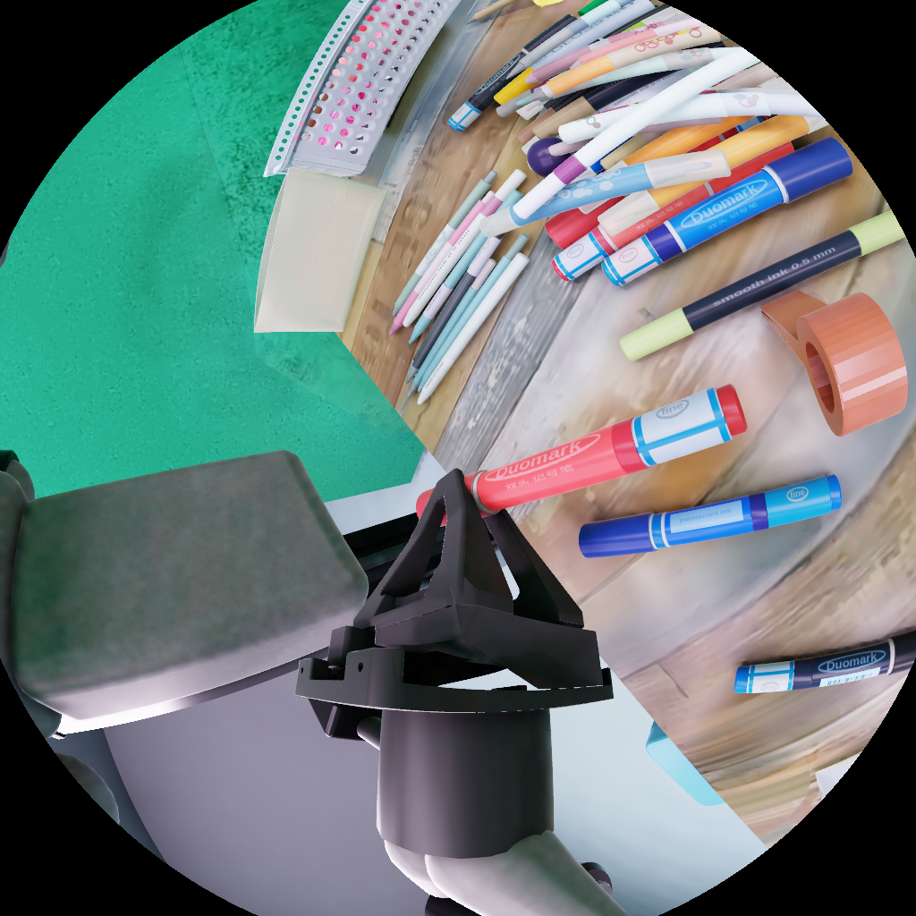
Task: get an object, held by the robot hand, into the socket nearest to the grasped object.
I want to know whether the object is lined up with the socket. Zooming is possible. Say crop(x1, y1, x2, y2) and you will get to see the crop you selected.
crop(550, 190, 870, 510)
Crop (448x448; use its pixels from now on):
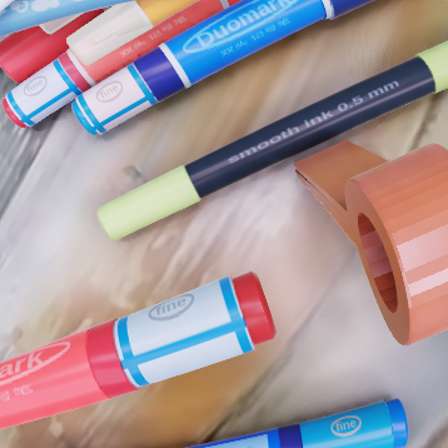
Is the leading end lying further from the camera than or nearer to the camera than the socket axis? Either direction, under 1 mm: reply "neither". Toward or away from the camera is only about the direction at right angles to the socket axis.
nearer
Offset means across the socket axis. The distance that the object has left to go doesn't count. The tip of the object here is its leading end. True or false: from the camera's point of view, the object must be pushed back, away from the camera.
True
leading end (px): (267, 302)
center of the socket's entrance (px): (377, 262)
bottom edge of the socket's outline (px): (393, 313)
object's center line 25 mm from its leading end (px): (161, 341)
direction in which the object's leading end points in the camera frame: [0.62, -0.28, -0.73]
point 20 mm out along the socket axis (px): (297, 294)
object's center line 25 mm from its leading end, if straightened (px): (161, 341)
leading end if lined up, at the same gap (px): (268, 305)
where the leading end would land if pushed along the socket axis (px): (380, 258)
